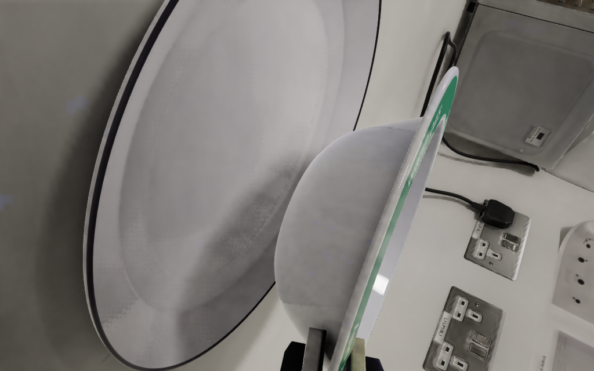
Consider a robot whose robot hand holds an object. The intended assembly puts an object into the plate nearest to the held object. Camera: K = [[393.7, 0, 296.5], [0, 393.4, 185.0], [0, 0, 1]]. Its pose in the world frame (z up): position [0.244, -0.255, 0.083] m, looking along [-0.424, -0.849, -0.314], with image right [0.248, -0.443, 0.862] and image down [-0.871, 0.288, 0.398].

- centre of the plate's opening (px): (286,158)
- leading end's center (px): (309,215)
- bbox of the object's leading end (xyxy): [271, 144, 339, 286]
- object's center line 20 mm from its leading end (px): (346,230)
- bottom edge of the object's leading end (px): (282,286)
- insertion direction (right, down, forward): [-0.86, -0.40, 0.31]
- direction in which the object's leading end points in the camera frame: [-0.89, -0.32, 0.33]
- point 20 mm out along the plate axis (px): (326,176)
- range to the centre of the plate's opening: 17.4 cm
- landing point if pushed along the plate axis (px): (288,205)
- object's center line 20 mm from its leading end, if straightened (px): (345,232)
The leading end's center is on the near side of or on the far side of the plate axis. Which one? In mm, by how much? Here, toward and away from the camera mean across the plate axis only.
far side, 30.9 mm
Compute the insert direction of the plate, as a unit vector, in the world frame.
[0.00, 0.00, -1.00]
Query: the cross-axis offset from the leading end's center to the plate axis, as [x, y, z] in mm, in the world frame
[31.6, 18.5, 0.0]
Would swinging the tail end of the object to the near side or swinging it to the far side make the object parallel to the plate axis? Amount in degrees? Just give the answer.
far side, 1°
